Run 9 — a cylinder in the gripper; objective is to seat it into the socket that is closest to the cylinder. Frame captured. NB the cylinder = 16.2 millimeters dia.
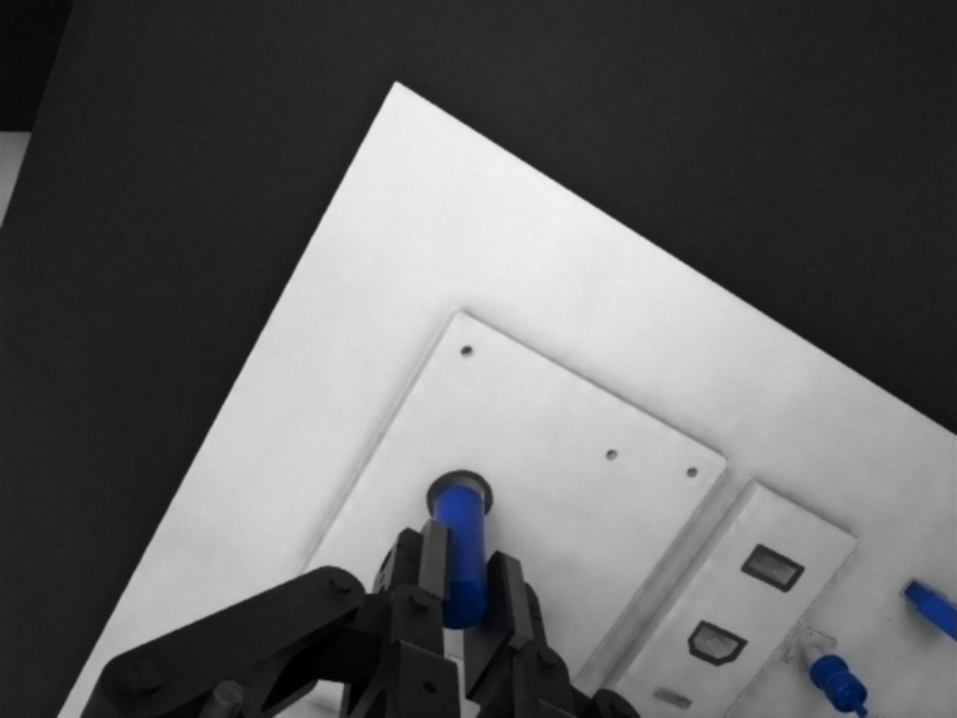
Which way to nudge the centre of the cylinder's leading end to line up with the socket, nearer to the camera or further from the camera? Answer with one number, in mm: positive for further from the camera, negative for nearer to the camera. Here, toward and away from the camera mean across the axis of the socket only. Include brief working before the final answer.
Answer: Leading end at x=459, y=507, socket at x=459, y=500
Gap along the axis ≈ 4.0 mm
Pushed straight in, it lands at x=458, y=501
Its miss has a component of 1.0 px further from the camera
Scale that way ≈ 2.68 px/mm
Offset = 1.0 / 2.68 = 0.4 mm
So: -0.4
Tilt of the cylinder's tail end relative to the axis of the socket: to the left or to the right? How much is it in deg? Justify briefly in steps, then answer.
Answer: Leading end at x=459, y=507
30 mm back along its center line: x=457, y=562
If it were straight, that would be at x=470, y=559
The difference has a component of 12.8 px to the left
At about 3.5 px/mm, that's 12.8 / 3.5 = 3.7 mm
Its tail end leans asin(3.7 / 30) = 7° that way, so its leading end points to the right
So: left, 7 degrees
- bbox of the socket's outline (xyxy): [433, 476, 484, 522]
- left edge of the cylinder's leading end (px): x=434, y=511
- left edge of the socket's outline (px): x=433, y=505
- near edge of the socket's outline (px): x=454, y=477
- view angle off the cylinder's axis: 31 degrees
